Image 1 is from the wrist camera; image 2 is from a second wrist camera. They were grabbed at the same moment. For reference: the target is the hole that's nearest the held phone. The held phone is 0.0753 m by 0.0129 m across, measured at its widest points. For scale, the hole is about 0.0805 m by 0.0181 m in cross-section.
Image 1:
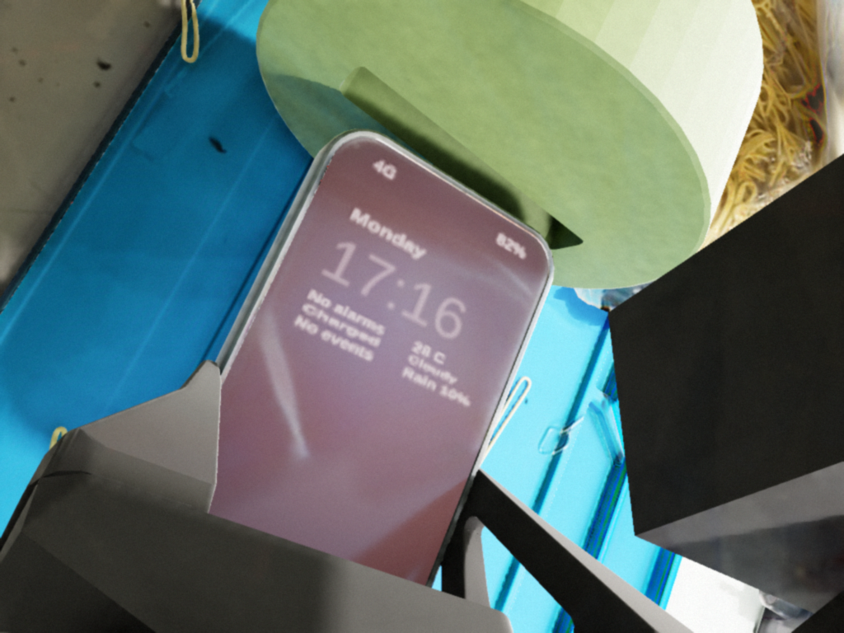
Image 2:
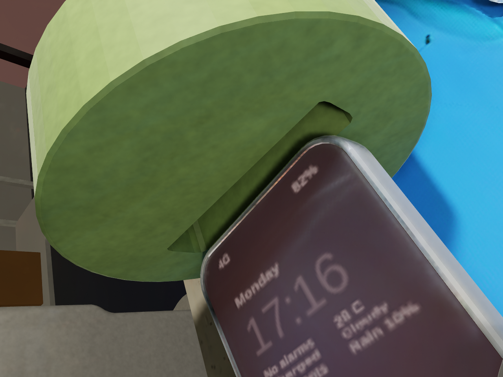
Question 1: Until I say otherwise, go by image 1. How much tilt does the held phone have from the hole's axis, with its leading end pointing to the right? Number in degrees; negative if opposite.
-3
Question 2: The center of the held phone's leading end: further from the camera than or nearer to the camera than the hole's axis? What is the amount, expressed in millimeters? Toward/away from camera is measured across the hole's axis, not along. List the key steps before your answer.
Image 1: leading end at [456, 186], hole at [465, 169]
Image 2: leading end at [262, 202], hole at [251, 190]
Let g be the gap along the axis, d the offset away from image 1's camera, and s the offset to the right in image 1
s ≈ -0.2 mm
In image 1 it looks 5.4 mm out along the axis: 0.88 g + 0.47 d = 5.4
In image 2 it looks 1.7 mm across the axis (right is positive): 0.83 d + 0.56 s = 1.7
Solving: g = 5.0 mm, d = 2.2 mm
So: 2.2 mm further
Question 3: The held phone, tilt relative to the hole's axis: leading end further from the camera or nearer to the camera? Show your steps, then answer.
If it were straight, the held phone would be seen about 64° from end-on
It's seen about 68° from end-on
Its rear end leans 68 - 64 = 4° further from the camera, so its leading end points nearer to the camera
So: nearer
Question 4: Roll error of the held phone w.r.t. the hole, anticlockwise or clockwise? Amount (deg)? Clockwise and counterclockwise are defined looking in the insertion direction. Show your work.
Across its leading end, its midline runs from [361, 128] to [539, 238]
Matched to the hole, that would run from [363, 127] to [537, 239]
So it's rolled about 2° anticlockwise
So: 2° anticlockwise
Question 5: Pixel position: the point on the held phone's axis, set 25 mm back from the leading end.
[421, 266]
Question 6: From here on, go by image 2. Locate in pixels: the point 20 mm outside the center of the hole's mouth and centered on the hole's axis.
[273, 241]
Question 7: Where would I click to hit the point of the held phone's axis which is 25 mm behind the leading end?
[297, 265]
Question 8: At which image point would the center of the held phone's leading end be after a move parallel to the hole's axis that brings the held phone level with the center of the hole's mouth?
[257, 190]
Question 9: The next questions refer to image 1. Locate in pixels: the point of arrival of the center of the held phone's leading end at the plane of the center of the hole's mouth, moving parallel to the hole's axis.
[463, 172]
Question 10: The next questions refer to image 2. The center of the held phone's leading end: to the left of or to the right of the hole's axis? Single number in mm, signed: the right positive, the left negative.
+1.7
